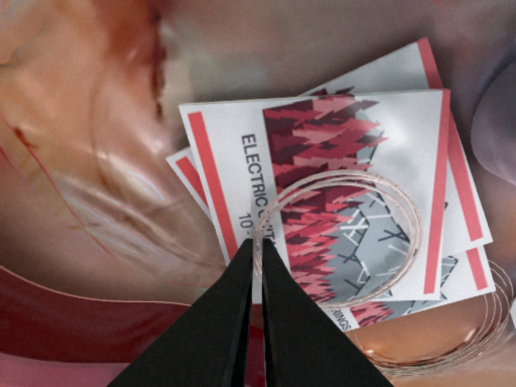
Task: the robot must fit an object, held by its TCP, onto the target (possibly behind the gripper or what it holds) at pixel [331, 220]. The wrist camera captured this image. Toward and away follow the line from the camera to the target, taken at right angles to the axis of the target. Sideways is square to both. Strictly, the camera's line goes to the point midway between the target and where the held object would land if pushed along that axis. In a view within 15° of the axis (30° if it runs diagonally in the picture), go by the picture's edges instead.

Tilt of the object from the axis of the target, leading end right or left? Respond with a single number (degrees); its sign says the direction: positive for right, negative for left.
1
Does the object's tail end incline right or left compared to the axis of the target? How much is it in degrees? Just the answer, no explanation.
1° left
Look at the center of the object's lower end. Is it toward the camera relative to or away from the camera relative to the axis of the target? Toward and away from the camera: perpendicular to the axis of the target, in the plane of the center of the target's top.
away
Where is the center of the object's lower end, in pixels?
(336, 245)
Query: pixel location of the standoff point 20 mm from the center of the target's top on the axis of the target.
(344, 250)
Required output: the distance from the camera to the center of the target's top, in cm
12.3 cm
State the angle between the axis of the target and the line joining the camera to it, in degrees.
35
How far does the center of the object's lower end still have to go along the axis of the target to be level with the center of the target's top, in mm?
5.6 mm
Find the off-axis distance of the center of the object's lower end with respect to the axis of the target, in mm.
9.1
